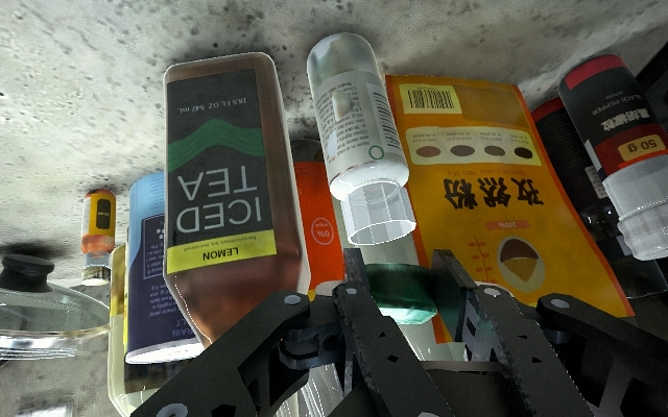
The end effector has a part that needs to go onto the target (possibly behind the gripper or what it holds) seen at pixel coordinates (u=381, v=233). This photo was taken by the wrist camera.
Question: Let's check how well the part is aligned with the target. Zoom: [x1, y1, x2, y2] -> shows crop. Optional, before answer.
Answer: [280, 170, 450, 340]
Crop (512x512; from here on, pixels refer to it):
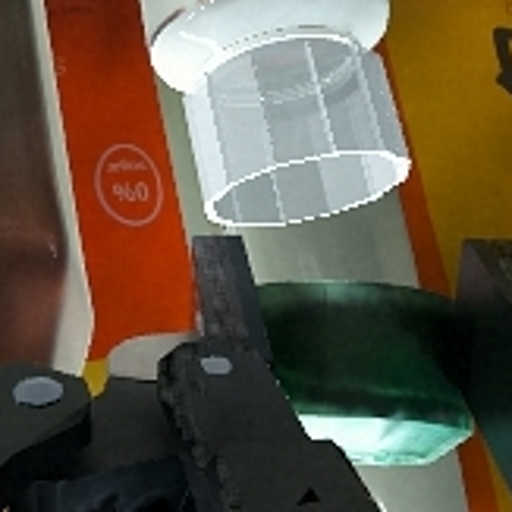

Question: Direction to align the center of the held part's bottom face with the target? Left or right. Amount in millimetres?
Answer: 0 mm

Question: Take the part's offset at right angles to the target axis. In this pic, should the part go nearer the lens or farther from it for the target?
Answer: Nearer

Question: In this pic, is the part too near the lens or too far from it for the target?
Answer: Too far

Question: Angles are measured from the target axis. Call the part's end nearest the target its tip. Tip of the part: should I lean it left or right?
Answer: Left.

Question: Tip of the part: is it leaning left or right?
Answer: Right.
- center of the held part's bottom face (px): (334, 305)
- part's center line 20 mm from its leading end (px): (335, 437)
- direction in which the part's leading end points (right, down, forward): [0.04, -0.94, 0.33]
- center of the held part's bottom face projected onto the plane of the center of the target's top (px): (308, 196)
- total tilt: 13°
